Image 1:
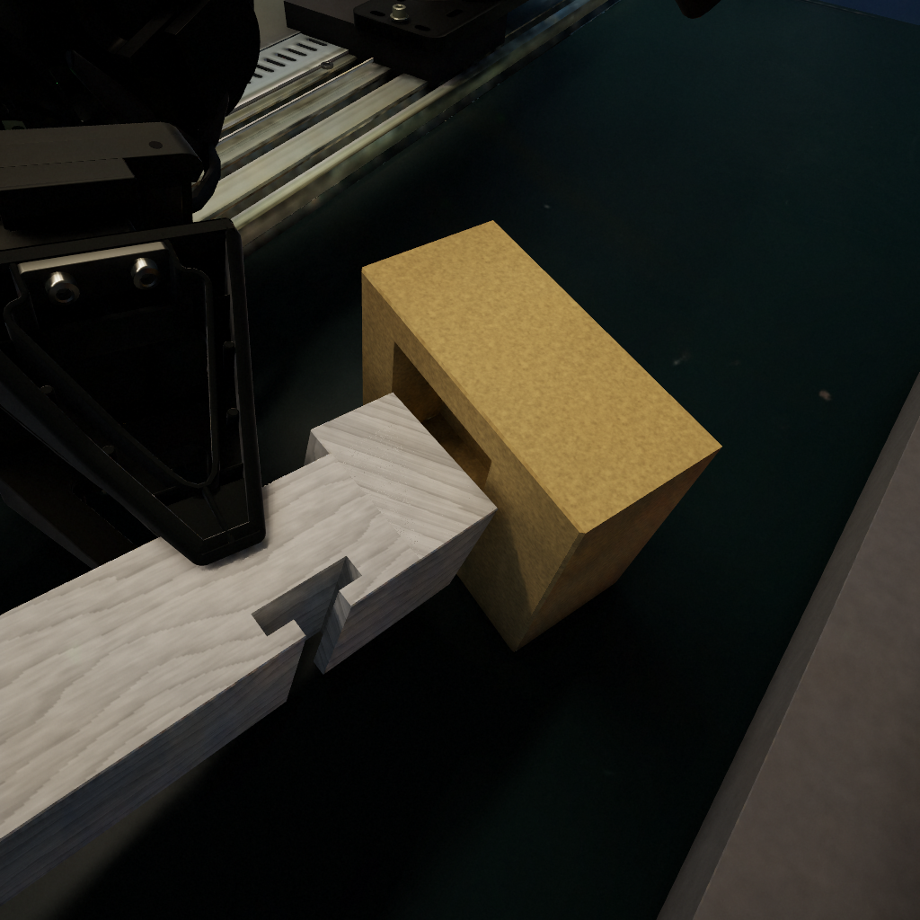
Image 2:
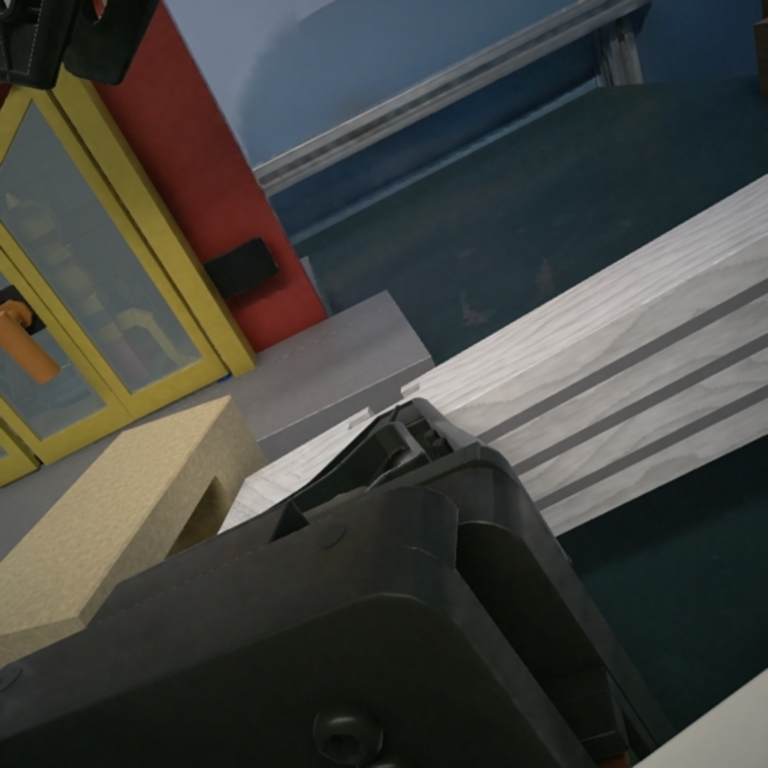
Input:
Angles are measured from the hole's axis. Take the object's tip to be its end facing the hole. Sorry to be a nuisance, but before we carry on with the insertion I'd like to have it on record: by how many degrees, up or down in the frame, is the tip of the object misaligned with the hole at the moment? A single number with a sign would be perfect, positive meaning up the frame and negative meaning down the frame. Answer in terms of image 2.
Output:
-12.4°
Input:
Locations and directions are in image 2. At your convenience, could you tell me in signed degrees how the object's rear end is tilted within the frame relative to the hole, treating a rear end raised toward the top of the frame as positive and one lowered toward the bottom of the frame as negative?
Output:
+12.4°
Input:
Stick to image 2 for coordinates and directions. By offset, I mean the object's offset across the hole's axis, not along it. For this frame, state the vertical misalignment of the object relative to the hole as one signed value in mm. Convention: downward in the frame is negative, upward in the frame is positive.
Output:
+1.2 mm
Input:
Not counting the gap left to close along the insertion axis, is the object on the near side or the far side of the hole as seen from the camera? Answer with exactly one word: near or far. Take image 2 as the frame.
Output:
far
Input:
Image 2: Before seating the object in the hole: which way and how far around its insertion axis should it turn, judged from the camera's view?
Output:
counterclockwise 3.6°
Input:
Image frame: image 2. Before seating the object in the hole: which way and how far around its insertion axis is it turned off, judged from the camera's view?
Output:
clockwise 3.6°
